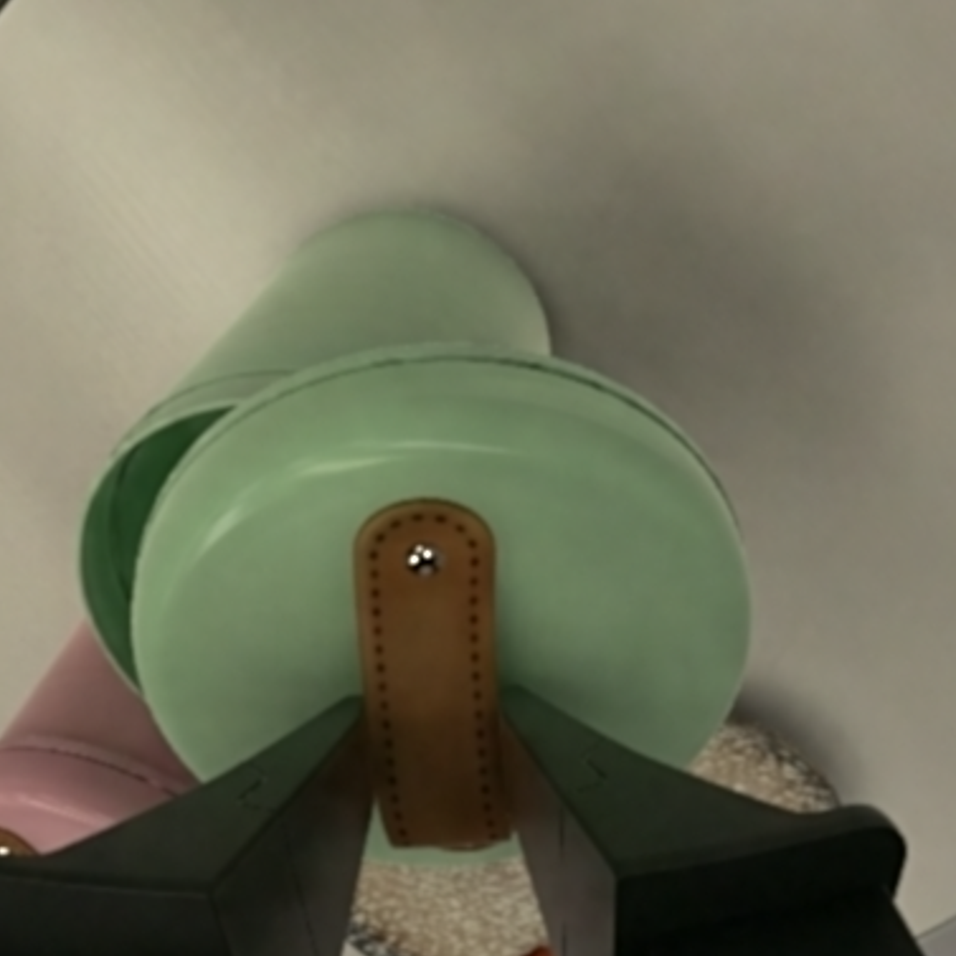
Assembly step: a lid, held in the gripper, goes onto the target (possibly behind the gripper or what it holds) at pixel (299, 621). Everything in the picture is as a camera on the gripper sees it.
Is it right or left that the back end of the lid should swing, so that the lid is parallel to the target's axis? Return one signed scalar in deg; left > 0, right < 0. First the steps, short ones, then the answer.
Leading end at [442, 621]
30 mm back along its center line: [449, 739]
If it were straight, that would be at [424, 734]
The difference has a component of 25.3 px right
At about 6.3 px/mm, that's 25.3 / 6.3 = 4.0 mm
Its back end leans asin(4.0 / 30) = 8° that way, so its leading end points left
Final answer: 8

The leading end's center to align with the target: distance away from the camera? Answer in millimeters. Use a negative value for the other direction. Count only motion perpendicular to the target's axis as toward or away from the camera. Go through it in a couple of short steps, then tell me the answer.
Leading end at [442, 621], target at [299, 621]
Gap along the axis ≈ 13.8 mm
Pushed straight on, it lands at [449, 578]
Its miss has a component of 80.6 px towards the camera
Scale that way ≈ 3.79 px/mm
Offset = 80.6 / 3.79 = 21.3 mm
Final answer: 21.3

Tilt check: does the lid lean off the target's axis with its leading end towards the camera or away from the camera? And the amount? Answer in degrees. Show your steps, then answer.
If it were straight, the lid would be seen about 39° from end-on
It's seen about 40° from end-on
Its back end leans 40 - 39 = 1° away from the camera, so its leading end points towards the camera
Final answer: towards, 1°

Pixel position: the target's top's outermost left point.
[72, 547]

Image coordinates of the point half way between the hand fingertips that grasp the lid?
[444, 707]

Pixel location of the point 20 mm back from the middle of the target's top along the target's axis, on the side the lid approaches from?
[276, 683]

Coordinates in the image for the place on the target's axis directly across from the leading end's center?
[284, 663]

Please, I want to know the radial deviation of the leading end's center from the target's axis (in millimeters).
34.3 mm

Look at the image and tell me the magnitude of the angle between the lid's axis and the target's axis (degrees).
8°
